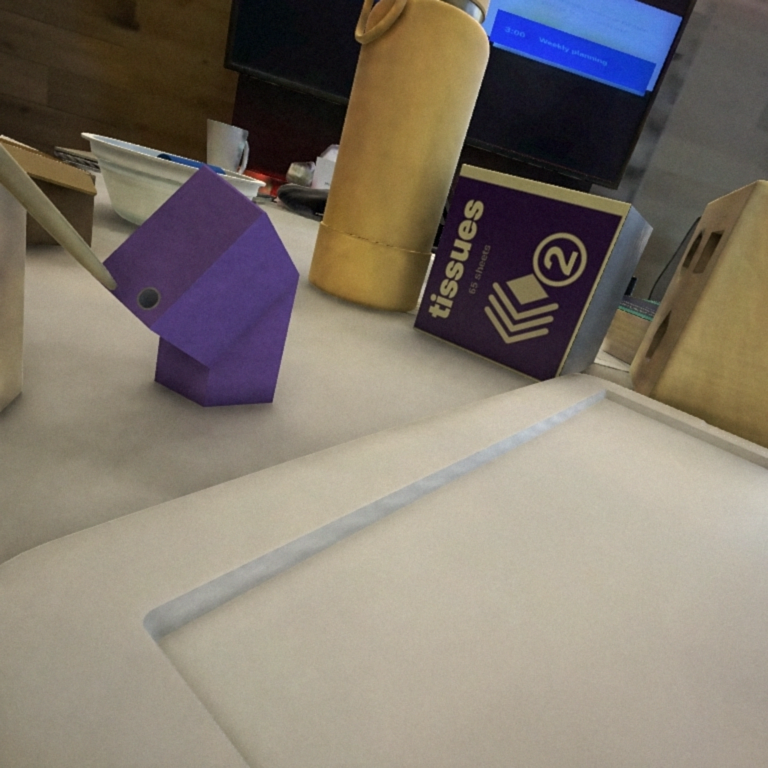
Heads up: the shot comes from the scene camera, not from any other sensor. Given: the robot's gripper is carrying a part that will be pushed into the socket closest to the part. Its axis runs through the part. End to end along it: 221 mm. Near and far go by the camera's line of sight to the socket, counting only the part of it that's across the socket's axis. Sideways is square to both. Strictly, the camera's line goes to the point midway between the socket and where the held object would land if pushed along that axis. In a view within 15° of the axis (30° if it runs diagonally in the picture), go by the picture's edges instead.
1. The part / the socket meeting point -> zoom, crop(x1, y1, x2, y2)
crop(20, 210, 180, 370)
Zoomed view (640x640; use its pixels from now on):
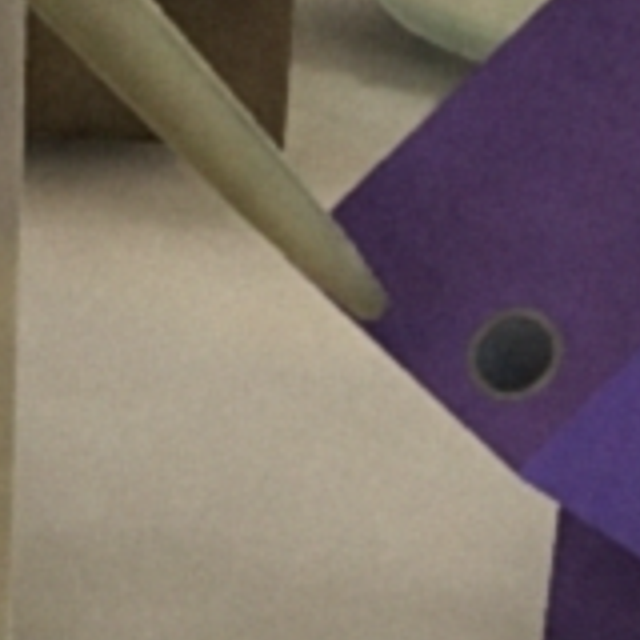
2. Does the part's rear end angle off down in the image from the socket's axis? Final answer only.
no
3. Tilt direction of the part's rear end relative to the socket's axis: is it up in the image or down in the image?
up
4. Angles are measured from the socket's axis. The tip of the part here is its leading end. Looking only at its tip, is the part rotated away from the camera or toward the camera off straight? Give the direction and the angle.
Away from the camera, 9.5°
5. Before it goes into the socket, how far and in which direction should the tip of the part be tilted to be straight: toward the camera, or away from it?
9.5° toward the camera
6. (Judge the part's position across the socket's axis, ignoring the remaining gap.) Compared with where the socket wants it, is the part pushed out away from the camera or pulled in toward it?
Pushed out
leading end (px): x=372, y=306
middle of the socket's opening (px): x=514, y=354
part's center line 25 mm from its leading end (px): x=188, y=106
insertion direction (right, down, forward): [0.08, 0.24, 0.97]
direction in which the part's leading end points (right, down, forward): [-0.13, 0.24, 0.96]
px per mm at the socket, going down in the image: 15.3
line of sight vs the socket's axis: 37.4°
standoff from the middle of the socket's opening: 2 mm
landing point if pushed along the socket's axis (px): x=389, y=318
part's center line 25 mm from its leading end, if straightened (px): x=91, y=107
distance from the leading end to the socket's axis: 9 mm
